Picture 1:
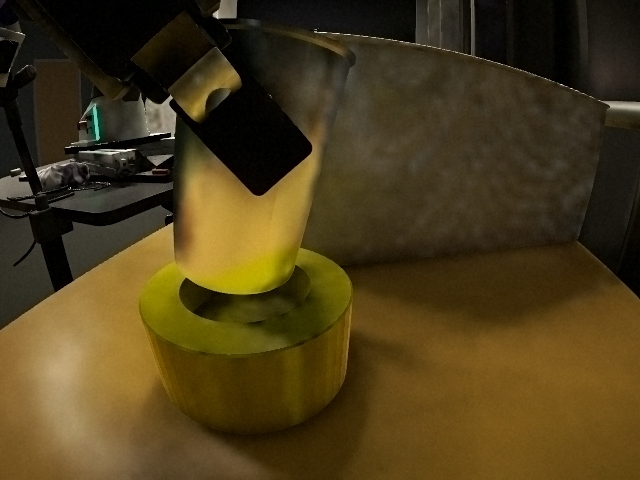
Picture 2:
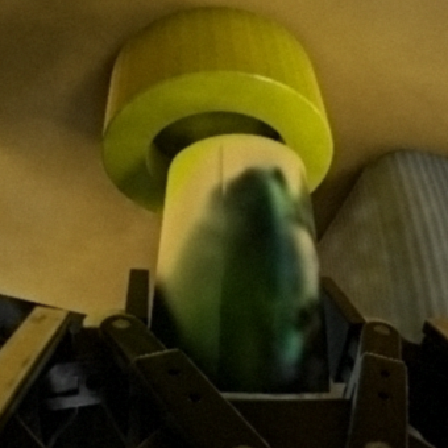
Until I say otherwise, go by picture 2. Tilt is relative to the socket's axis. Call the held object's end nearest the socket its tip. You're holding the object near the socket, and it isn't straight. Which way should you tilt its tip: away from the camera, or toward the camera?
away

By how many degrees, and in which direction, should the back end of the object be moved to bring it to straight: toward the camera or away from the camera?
10°, toward the camera

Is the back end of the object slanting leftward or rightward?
It slants leftward.

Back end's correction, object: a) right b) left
a

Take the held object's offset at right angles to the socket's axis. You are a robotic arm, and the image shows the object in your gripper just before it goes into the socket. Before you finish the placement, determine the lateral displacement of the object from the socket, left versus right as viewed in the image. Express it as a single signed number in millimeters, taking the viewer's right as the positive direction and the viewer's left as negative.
+7.3 mm

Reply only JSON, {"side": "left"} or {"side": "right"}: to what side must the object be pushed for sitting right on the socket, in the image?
{"side": "left"}

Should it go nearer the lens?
No
